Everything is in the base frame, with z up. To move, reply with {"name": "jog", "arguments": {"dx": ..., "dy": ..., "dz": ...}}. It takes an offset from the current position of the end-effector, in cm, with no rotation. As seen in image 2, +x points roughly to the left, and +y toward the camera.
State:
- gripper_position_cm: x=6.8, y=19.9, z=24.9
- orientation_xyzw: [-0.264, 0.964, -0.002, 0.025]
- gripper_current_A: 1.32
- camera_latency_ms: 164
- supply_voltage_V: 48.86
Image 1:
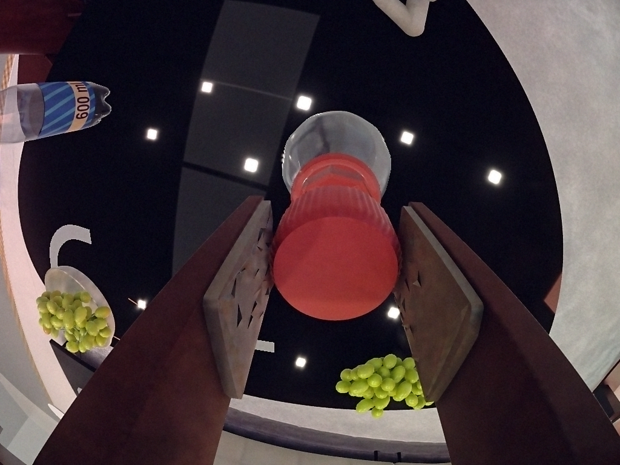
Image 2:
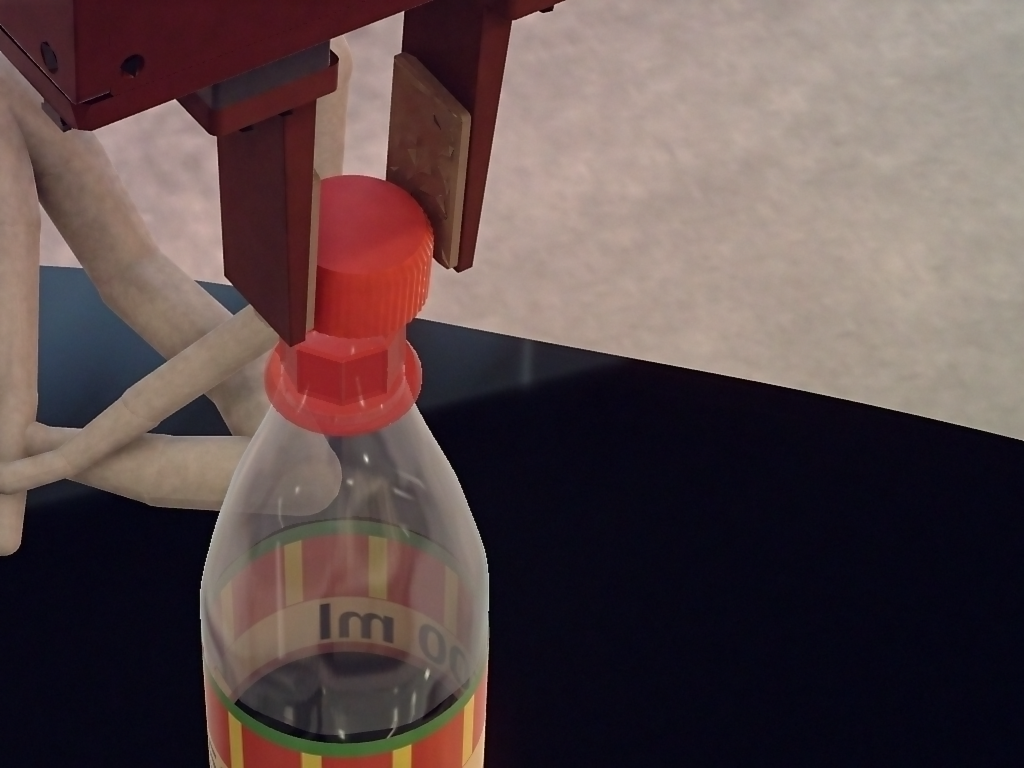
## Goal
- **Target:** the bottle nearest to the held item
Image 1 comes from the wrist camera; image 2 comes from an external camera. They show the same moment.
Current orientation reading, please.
[-0.264, 0.964, -0.002, 0.025]
